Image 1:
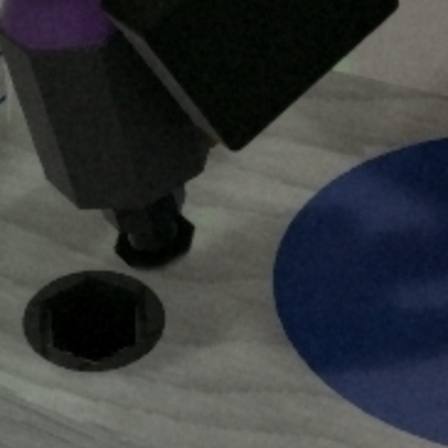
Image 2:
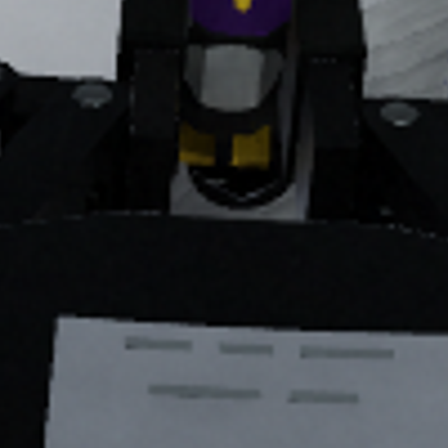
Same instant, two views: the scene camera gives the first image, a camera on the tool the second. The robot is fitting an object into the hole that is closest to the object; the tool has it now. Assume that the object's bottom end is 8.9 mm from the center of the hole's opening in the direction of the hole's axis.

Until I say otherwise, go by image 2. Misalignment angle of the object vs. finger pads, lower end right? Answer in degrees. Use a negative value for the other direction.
0
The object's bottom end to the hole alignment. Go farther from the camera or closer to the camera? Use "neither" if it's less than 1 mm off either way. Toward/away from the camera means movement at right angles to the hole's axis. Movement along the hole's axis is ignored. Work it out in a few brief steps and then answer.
Image 2: lower end at (215, 167), hole at (242, 160)
Image 1: lower end at (159, 254), hole at (92, 320)
Let g be the gap along the axis, d the offset away from image 2's camera, and s the offset to the right in image 2
s ≈ -3.4 mm
In image 2 it looks -0.7 mm out along the axis: 0.46 g + 0.89 d + 0.01 s = -0.7
In image 1 it looks 6.1 mm out along the axis: 0.66 g - 0.44 d + 0.61 s = 6.1
Solving: g = 8.8 mm, d = -5.3 mm
So: farther
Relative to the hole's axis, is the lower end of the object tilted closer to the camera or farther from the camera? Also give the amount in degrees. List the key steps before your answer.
If it were straight, the object would be seen about 27° from end-on
It's seen about 37° from end-on
Its upper end leans 37 - 27 = 10° farther from the camera, so its lower end points closer to the camera
So: closer, 10°
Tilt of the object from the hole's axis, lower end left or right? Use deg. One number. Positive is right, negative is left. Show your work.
Lower end at (215, 167)
30 mm back along its center line: (235, 3)
If it were straight, that would be at (203, 38)
The difference has a component of 35.3 px right
At about 9.42 px/mm, that's 35.3 / 9.42 = 3.7 mm
Its upper end leans asin(3.7 / 30) = 7° that way, so its lower end points left
So: -7
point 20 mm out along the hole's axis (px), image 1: (89, 180)
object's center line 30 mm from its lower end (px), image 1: (89, 17)
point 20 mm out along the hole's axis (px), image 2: (237, 81)
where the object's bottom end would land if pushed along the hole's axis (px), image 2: (218, 200)
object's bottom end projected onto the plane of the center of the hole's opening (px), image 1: (157, 314)
